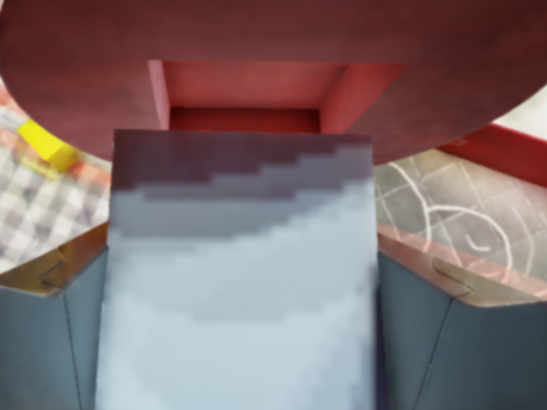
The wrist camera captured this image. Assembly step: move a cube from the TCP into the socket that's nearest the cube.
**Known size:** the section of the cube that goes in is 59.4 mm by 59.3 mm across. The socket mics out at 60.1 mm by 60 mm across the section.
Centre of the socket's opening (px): (256, 119)
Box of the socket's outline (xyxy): [145, 60, 411, 155]
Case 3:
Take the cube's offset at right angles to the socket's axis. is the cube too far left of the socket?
yes
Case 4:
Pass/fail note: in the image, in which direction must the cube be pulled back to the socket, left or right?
Right
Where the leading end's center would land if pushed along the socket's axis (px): (229, 124)
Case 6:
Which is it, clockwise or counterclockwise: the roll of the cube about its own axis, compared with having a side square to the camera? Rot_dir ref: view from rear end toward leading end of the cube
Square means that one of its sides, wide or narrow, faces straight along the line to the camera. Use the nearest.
Clockwise
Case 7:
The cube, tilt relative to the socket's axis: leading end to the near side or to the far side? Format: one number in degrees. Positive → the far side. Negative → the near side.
-5.8
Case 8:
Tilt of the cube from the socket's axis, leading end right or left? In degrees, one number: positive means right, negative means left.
1.0
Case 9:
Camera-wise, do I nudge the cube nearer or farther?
nearer
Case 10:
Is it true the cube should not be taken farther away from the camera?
Yes
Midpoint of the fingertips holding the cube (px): (223, 228)
